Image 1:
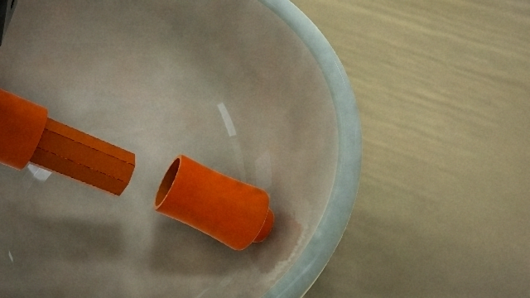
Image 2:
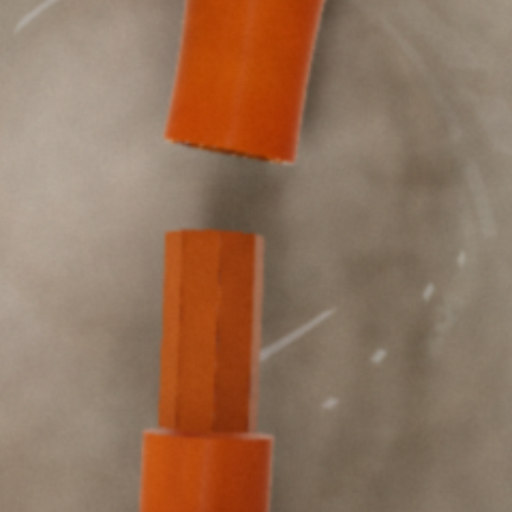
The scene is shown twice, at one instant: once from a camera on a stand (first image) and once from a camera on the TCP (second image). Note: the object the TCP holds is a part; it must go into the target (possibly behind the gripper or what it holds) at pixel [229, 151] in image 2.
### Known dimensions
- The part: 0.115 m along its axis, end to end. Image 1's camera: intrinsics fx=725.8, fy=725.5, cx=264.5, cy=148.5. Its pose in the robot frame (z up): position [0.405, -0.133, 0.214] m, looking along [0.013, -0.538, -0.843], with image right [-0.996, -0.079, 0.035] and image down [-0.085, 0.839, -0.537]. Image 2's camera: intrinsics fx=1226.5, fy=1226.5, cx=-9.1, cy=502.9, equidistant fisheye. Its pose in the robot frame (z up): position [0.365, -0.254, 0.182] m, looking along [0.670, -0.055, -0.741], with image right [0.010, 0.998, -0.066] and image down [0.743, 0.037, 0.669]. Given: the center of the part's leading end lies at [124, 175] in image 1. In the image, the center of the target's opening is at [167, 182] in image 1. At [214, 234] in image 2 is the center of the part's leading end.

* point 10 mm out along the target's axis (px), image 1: [135, 167]
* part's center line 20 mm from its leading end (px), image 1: [57, 148]
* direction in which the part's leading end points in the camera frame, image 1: [0.80, 0.37, 0.46]
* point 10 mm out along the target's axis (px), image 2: [216, 226]
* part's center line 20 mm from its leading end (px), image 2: [209, 381]
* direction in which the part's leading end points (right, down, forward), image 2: [0.03, -0.99, -0.14]
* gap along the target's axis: 11.2 mm
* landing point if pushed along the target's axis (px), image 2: [229, 153]
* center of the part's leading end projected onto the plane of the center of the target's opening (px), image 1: [159, 191]
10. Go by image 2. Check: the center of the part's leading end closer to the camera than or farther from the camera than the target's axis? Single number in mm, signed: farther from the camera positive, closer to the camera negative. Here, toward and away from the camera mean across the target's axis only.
+5.2
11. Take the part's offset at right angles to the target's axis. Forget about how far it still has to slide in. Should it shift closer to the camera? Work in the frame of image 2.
Yes
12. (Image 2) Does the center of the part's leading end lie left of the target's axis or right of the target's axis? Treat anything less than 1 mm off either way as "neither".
neither
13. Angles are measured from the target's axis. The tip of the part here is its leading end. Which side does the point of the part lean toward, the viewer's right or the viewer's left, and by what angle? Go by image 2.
The viewer's left, 9°
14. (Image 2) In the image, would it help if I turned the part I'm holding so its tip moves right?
Yes
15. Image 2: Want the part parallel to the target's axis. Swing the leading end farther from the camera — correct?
no
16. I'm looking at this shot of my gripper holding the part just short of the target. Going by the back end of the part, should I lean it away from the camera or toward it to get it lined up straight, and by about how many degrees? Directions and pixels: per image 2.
Away from the camera, 7°
